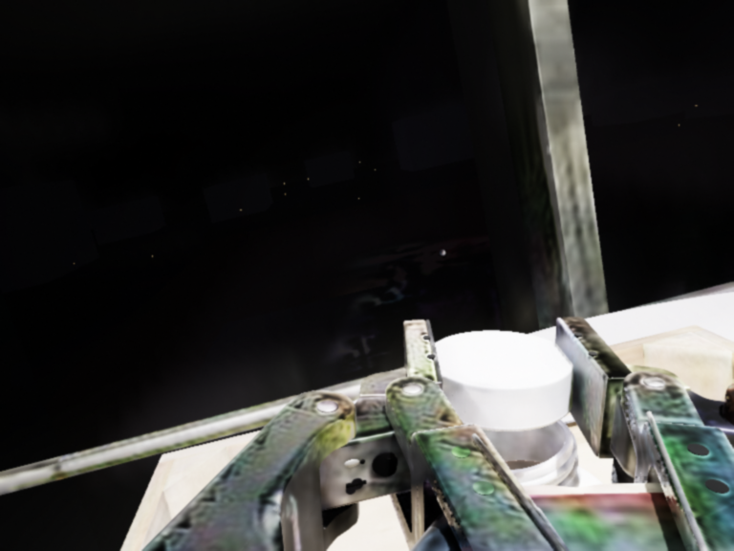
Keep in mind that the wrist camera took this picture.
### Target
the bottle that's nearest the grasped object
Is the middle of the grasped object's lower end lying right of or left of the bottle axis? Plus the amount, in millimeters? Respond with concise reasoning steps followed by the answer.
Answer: Bottom at (496, 394), bottle at (508, 437)
Gap along the axis ≈ 15.4 mm
Pushed straight on, it lands at (504, 443)
Its miss has a component of 4.5 px left
Scale that way ≈ 3.56 px/mm
Offset = 4.5 / 3.56 = 1.3 mm
Final answer: Left, 1.3 mm
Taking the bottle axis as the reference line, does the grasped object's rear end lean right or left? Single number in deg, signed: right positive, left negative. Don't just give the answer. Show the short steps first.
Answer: Bottom at (496, 394)
10 mm back along its center line: (497, 361)
If it were straight, that would be at (491, 361)
The difference has a component of 5.9 px right
At about 3.72 px/mm, that's 5.9 / 3.72 = 1.6 mm
Its rear end leans asin(1.6 / 10) = 9° that way, so its bottom points left
Final answer: 9
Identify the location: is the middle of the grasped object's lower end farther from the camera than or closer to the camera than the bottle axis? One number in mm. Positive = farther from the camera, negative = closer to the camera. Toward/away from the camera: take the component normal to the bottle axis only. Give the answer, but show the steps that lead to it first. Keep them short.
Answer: Bottom at (496, 394), bottle at (508, 437)
Gap along the axis ≈ 15.4 mm
Pushed straight on, it lands at (504, 443)
Its miss has a component of 6.1 px closer to the camera
Scale that way ≈ 1.91 px/mm
Offset = 6.1 / 1.91 = 3.2 mm
Final answer: -3.2
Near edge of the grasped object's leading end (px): (502, 431)
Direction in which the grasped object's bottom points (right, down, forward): [0.04, 0.97, 0.26]
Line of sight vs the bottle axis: 59 degrees
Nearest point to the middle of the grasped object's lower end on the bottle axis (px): (500, 388)
